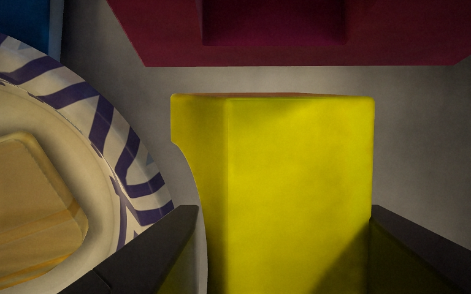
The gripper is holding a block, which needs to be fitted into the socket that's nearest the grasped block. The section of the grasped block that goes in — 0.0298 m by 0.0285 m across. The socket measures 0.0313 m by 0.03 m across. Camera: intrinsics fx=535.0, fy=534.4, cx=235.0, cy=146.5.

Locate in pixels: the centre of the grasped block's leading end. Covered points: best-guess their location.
(266, 94)
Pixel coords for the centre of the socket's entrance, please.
(280, 22)
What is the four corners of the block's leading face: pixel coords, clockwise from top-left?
(168, 92), (294, 92), (378, 96), (225, 97)
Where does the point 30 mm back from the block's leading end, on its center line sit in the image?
(264, 247)
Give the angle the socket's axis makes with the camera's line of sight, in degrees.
70.5°
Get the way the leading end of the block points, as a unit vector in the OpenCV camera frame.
[0.01, -0.99, -0.13]
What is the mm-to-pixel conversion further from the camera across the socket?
1.8
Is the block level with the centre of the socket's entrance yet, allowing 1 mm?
no
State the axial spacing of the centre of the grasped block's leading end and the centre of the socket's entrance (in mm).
13.9 mm
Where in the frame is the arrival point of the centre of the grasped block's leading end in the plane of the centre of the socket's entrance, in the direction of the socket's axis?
(265, 23)
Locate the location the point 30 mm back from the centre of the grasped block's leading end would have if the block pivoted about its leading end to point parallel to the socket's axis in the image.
(269, 255)
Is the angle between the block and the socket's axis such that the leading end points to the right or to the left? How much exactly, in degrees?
right, 2.0°
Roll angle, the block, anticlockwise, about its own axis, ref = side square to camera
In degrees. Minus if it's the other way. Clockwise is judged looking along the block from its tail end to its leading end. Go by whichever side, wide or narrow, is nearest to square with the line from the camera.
-28.4
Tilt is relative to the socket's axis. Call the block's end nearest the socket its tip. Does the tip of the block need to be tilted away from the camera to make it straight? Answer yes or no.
yes
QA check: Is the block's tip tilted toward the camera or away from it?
The tip is tilted 13.7° toward the camera.
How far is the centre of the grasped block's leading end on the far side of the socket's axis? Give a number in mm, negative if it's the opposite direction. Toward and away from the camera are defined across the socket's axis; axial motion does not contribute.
0.2
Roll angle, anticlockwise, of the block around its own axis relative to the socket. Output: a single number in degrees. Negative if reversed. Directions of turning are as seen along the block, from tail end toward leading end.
-24.1
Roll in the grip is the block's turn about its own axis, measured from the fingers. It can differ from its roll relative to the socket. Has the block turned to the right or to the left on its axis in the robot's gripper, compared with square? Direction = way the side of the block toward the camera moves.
right
